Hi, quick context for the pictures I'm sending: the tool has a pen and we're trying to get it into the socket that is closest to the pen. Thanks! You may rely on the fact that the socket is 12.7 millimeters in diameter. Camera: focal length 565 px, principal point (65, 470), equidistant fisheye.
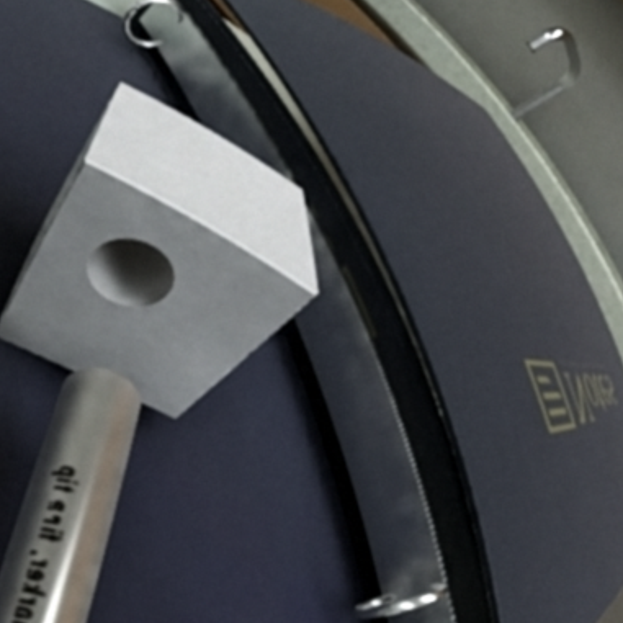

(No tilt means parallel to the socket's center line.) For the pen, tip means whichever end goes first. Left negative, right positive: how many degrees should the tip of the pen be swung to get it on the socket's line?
-2°
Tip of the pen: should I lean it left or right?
Left.
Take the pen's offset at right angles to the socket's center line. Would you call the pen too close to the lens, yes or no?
No
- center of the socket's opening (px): (130, 274)
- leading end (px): (103, 390)
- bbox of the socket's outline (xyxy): [86, 238, 174, 306]
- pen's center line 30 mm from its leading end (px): (42, 598)
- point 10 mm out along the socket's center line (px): (119, 320)
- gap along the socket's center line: 16 mm
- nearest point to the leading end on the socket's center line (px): (111, 354)
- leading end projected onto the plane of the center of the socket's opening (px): (122, 310)
